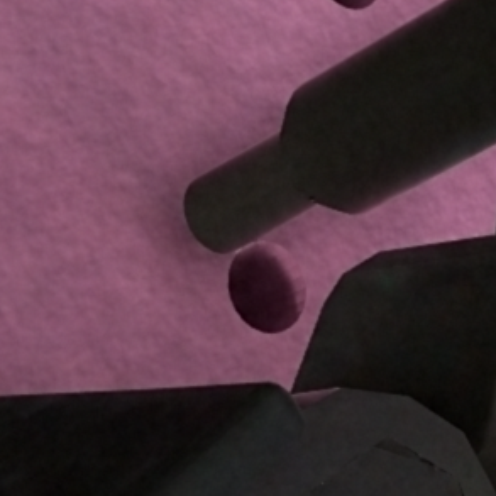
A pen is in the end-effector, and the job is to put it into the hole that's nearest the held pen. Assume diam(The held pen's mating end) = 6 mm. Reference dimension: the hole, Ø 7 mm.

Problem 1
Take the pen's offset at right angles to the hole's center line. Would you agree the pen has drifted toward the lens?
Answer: Yes

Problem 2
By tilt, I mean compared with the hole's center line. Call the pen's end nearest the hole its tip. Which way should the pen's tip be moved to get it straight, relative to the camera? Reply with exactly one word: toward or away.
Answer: away

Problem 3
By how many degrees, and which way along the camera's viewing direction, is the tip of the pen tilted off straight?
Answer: 8° toward the camera

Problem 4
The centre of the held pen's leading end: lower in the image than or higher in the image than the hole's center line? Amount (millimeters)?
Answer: higher, 6.4 mm

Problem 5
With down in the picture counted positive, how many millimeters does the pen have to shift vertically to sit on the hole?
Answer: 6.4 mm

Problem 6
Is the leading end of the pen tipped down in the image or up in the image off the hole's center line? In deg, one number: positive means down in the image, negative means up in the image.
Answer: 2

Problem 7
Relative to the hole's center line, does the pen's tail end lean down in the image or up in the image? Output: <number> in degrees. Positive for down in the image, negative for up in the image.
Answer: -2
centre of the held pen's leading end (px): (216, 213)
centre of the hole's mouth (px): (267, 286)
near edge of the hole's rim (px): (232, 304)
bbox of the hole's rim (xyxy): [227, 240, 305, 333]
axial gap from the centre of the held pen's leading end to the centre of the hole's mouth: 5.6 mm
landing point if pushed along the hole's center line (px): (174, 235)
